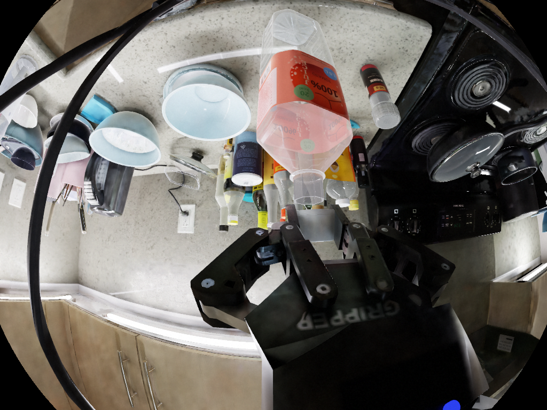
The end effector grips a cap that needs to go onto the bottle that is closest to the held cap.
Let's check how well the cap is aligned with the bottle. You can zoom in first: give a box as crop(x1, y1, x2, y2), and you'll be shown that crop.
crop(270, 160, 370, 260)
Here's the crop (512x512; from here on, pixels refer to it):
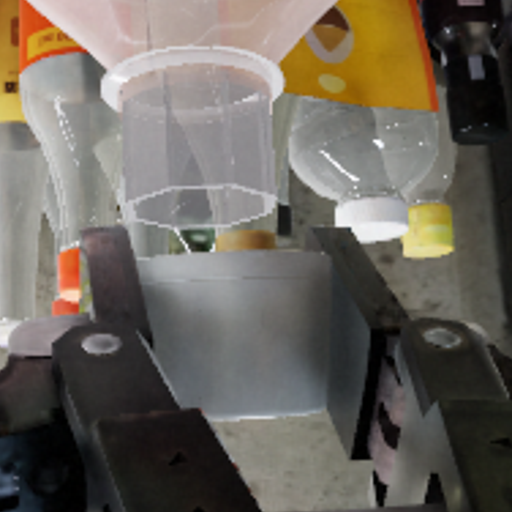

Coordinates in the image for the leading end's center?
[226, 261]

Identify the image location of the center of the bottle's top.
[200, 208]

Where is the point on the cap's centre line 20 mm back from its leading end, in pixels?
[231, 392]

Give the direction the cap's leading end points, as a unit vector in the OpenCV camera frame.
[-0.02, -0.99, 0.13]

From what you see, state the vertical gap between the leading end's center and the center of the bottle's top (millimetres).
12.5 mm

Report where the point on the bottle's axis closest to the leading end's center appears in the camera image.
[203, 280]

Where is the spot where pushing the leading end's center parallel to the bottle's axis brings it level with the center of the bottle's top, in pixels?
[222, 183]

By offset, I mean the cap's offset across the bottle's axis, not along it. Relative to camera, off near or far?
Near

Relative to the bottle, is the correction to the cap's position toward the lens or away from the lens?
Away from the lens

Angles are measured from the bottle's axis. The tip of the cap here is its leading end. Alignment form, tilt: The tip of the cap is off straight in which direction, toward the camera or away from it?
The tip is off straight by 8° toward the camera.

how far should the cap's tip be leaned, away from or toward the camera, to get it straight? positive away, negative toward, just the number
+8°
